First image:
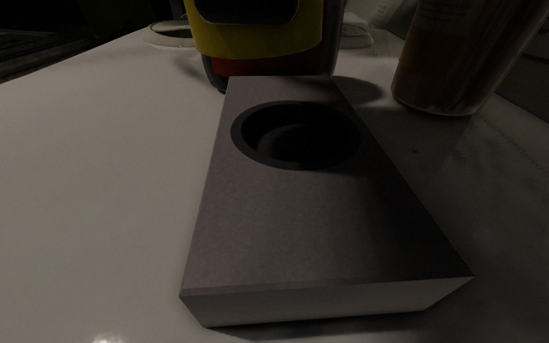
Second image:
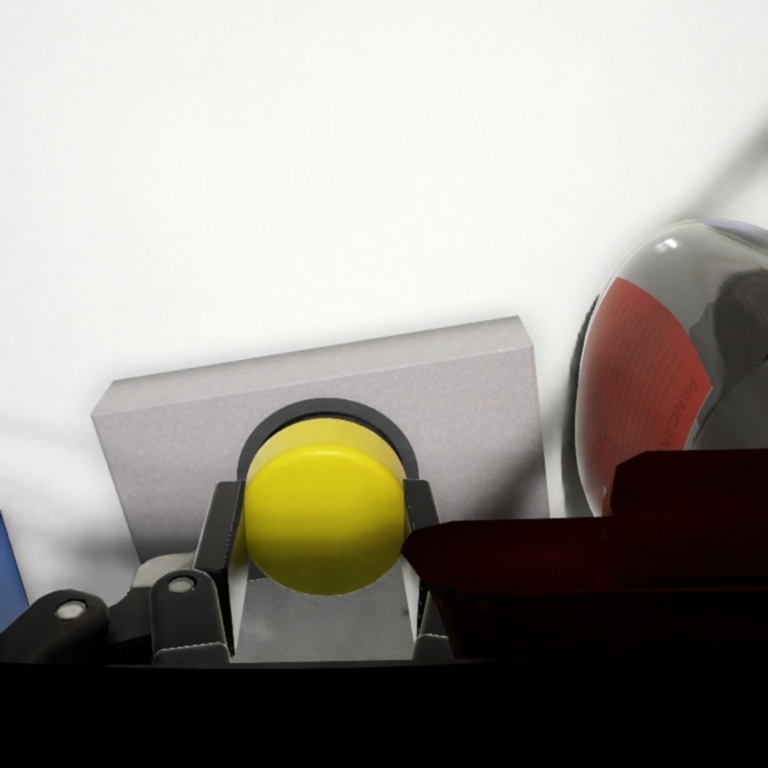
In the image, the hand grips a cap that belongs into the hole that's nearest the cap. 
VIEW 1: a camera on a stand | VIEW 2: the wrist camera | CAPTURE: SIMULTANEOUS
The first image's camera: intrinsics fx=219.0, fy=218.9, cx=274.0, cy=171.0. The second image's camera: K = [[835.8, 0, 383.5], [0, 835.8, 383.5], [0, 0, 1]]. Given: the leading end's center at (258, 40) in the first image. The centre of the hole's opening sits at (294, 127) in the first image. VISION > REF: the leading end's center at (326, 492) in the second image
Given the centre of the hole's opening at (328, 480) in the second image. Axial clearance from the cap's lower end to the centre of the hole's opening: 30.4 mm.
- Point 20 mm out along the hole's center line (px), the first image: (299, 77)
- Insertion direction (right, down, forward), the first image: [-0.02, 0.74, 0.67]
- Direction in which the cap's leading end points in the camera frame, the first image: [0.05, 0.74, 0.68]
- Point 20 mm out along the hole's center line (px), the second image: (325, 518)
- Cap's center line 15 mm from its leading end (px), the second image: (323, 523)
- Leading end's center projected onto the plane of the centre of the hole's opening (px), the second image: (331, 436)
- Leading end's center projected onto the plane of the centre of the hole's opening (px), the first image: (261, 124)
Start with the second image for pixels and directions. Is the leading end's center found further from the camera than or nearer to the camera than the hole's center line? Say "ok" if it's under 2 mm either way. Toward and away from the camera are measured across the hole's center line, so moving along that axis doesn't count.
Nearer
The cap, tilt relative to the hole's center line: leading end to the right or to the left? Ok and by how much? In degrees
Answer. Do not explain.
Right, 1 degree
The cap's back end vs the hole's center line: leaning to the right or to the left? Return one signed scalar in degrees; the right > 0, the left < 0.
-1
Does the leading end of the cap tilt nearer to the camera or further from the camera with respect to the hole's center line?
Further
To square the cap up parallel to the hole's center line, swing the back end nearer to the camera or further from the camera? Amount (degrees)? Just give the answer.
Further, 4 degrees
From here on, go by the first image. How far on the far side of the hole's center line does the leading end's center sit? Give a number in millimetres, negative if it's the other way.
2
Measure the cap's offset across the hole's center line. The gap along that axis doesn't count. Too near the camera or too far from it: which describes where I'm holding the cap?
Too far from it.
